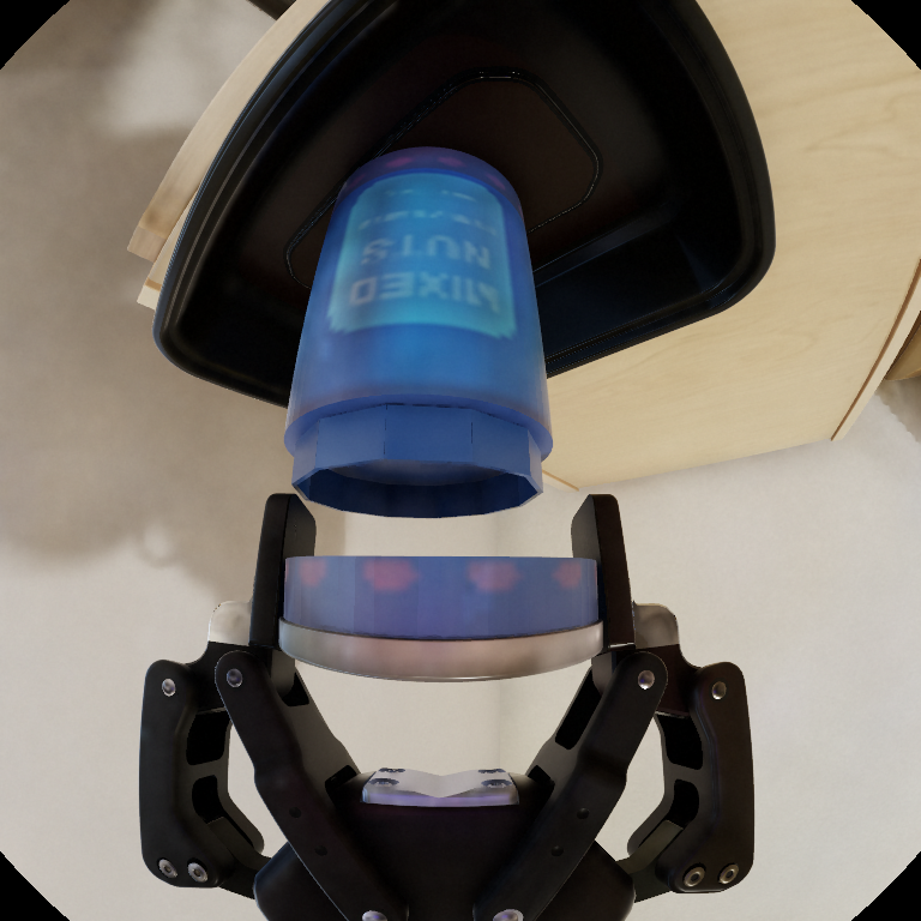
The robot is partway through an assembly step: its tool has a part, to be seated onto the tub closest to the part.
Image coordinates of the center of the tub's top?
(417, 498)

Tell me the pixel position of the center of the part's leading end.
(441, 567)

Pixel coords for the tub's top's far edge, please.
(420, 518)

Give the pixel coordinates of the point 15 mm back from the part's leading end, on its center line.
(440, 629)

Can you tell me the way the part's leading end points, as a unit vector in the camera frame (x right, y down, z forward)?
[0.00, -0.95, 0.30]

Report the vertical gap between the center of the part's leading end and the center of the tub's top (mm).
18.8 mm

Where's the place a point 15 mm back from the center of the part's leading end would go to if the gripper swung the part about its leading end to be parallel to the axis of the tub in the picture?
(441, 629)

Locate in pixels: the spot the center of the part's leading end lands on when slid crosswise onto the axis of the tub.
(417, 569)

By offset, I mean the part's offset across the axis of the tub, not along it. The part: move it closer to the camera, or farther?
Farther

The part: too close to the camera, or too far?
Too close

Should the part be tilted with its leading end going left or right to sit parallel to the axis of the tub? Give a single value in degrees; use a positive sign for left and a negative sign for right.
0.6
